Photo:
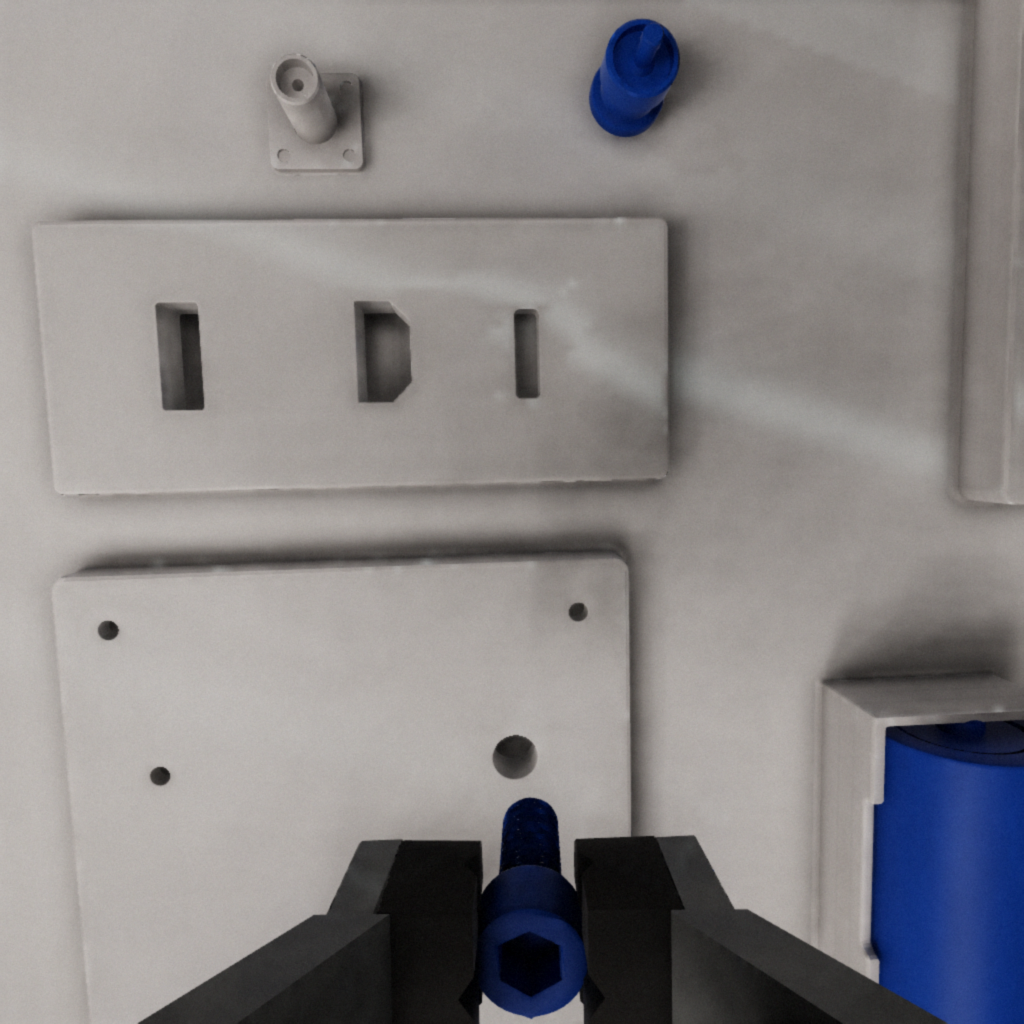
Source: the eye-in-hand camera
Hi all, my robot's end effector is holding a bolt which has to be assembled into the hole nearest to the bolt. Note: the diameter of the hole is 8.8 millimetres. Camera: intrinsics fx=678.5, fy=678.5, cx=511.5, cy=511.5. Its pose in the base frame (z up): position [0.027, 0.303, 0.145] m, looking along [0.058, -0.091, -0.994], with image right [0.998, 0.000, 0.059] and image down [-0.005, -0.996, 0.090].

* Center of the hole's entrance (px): x=515, y=757
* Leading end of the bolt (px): x=530, y=821
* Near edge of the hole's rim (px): x=512, y=736
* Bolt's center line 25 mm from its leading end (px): x=530, y=942
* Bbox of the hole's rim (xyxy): [493, 736, 537, 778]
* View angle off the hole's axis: 25°
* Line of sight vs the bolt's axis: 29°
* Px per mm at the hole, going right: 5.0
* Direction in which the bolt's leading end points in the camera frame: [0.03, -0.09, 1.00]
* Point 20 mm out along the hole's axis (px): x=522, y=809
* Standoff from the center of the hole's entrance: 35 mm
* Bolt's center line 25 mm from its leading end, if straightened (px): x=549, y=942
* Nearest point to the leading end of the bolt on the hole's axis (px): x=530, y=862
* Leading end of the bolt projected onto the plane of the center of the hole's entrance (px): x=515, y=726
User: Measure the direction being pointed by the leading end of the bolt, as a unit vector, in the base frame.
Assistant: [0.09, 0.00, -1.00]
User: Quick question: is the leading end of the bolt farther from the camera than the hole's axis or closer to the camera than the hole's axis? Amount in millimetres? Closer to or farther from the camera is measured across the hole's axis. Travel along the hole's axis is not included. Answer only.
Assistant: Closer, 6 mm
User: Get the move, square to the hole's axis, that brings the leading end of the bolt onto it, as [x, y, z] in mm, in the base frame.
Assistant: [0.0, -6.4, 0.0]
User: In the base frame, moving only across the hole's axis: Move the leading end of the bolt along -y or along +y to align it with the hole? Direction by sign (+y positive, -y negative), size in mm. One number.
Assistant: -6
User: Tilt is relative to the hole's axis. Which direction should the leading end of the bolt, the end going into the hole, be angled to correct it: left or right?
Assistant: left
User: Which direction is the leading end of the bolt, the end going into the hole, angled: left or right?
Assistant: right
